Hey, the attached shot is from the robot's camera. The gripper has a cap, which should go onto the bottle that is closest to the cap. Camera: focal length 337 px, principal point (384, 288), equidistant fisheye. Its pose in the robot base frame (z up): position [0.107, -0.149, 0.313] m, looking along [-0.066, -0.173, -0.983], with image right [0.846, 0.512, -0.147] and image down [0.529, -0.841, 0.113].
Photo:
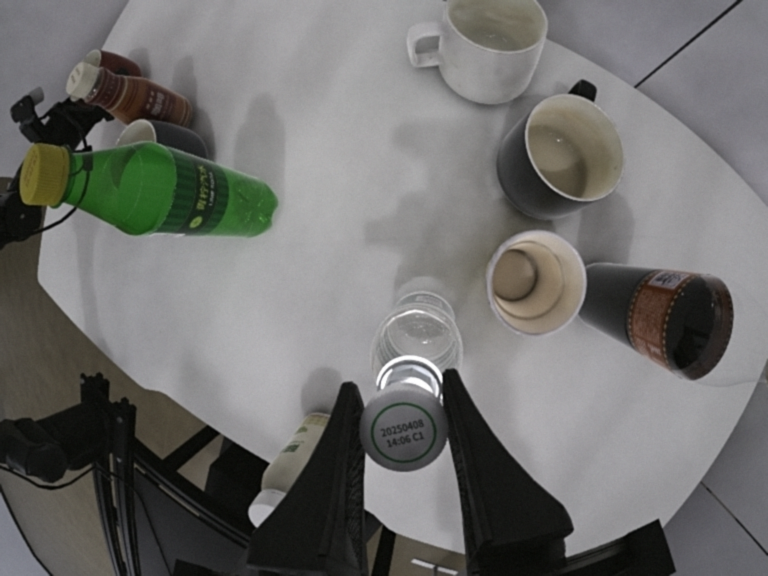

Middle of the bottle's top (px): (407, 402)
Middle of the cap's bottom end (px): (404, 421)
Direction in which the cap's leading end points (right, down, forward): [0.08, 0.11, 0.99]
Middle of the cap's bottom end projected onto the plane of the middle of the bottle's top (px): (409, 396)
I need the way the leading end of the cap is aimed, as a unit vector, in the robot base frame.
[0.06, -0.22, -0.97]
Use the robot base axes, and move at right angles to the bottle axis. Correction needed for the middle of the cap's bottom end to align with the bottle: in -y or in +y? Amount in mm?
-y, 3 mm
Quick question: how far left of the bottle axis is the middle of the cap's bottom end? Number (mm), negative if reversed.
0
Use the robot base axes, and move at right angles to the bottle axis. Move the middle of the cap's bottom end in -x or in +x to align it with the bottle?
+x
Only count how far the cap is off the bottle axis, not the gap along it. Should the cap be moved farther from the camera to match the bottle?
Yes
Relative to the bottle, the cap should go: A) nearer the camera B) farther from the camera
B
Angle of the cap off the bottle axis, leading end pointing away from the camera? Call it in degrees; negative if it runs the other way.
13.2
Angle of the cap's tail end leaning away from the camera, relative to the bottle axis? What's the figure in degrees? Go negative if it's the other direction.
-13.2
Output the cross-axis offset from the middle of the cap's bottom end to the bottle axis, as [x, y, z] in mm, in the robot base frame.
[1.0, -3.3, 0.0]
